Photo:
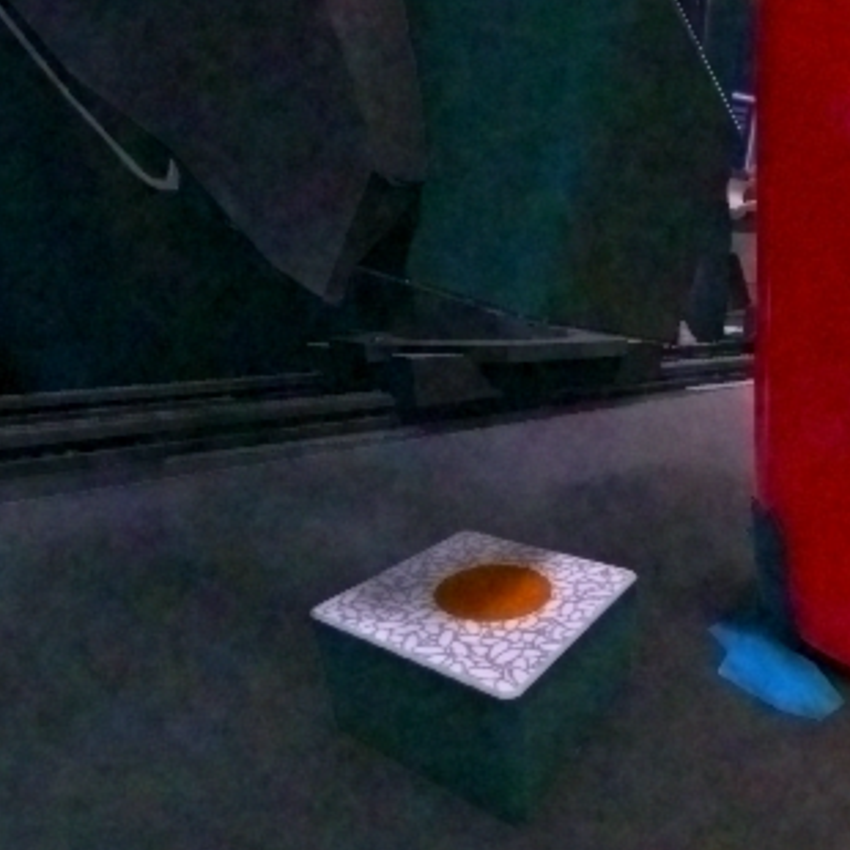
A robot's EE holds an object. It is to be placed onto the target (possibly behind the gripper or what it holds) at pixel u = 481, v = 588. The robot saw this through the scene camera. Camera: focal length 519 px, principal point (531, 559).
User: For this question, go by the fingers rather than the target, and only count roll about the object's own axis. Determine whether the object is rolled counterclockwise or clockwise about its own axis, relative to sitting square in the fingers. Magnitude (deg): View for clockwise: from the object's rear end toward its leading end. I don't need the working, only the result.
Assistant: clockwise, 1 degree
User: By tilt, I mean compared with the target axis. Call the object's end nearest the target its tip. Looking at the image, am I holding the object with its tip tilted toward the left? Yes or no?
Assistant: Yes
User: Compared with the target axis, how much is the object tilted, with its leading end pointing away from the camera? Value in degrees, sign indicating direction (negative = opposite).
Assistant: 5
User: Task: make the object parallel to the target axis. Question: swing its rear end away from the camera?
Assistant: yes
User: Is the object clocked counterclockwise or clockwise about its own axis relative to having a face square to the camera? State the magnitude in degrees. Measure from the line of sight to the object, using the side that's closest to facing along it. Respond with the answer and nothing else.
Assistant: clockwise, 35 degrees
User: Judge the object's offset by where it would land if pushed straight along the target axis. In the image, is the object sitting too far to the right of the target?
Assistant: Yes
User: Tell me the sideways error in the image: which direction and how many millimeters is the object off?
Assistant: Right, 2 mm
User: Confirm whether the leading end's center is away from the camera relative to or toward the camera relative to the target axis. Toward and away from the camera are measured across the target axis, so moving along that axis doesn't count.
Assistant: toward
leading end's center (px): (476, 294)
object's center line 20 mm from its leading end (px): (518, 60)
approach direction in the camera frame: [0.03, 0.90, 0.43]
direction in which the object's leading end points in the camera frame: [-0.25, 0.85, 0.46]
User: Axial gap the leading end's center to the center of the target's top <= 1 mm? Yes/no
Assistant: no
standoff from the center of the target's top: 40 mm
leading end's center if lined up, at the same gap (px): (459, 296)
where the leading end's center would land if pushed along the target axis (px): (496, 606)
